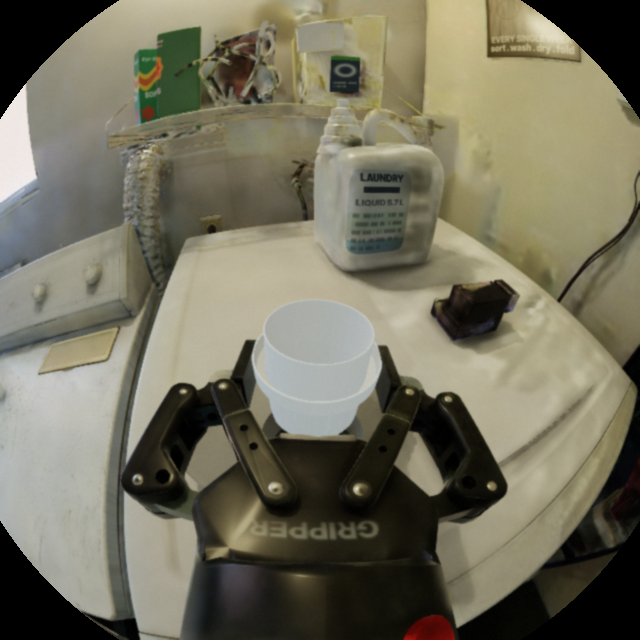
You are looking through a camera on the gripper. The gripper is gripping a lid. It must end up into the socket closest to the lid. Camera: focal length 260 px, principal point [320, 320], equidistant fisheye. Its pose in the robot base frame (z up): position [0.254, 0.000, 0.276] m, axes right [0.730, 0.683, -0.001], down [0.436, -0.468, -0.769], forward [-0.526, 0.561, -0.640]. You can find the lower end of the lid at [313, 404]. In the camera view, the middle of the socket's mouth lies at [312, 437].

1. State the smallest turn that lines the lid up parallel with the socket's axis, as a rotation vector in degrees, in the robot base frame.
[7, 2, 0]
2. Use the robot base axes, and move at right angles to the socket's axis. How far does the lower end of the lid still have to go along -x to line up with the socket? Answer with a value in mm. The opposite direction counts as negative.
-15.1
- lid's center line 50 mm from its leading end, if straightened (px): [311, 355]
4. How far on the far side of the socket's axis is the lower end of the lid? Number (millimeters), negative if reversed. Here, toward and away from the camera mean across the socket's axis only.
22.8
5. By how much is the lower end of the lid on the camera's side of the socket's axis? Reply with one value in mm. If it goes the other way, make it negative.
-22.8
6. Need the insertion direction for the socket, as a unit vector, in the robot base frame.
[0.00, 0.00, -1.00]
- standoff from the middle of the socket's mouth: 4.8 mm
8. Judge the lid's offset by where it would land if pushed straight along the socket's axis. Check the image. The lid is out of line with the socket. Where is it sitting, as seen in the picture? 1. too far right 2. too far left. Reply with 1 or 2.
1
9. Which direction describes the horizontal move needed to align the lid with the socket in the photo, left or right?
Left
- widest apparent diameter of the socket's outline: 104 px
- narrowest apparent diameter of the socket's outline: 92 px
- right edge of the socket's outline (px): [363, 433]
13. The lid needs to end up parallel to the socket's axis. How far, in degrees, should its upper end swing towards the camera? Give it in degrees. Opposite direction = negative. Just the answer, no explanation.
6
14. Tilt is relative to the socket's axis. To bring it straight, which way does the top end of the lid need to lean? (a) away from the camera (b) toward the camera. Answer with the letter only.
b
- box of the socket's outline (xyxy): [260, 395, 363, 487]
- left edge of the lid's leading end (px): [270, 403]
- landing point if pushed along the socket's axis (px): [313, 408]
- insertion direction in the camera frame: [0.00, 0.77, 0.64]
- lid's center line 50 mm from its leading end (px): [317, 348]
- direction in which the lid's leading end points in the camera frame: [-0.06, 0.83, 0.55]
